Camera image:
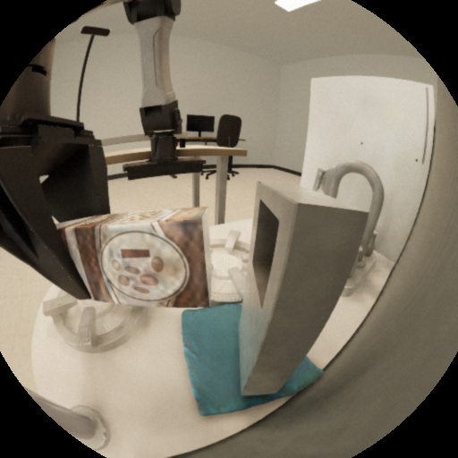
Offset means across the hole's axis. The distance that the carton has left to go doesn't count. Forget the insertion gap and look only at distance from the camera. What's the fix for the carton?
Move it toward the camera.
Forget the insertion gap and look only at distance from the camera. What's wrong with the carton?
Too far from the camera.
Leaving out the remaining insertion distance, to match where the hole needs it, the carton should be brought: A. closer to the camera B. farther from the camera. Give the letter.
A
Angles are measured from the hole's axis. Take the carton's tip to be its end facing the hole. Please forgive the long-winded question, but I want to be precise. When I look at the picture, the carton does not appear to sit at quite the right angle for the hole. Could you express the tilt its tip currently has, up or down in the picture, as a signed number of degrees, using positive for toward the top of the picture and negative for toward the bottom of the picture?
+6°
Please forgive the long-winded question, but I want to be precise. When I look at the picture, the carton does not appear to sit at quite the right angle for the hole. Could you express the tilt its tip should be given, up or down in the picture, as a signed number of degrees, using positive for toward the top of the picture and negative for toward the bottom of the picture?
-6°
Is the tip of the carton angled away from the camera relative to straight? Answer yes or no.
yes
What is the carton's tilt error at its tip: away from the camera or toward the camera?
The tip is off by 2° away from the camera.
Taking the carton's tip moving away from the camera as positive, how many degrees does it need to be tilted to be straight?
-2°
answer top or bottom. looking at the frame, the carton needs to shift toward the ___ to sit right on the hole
top
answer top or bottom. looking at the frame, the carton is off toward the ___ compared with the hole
bottom
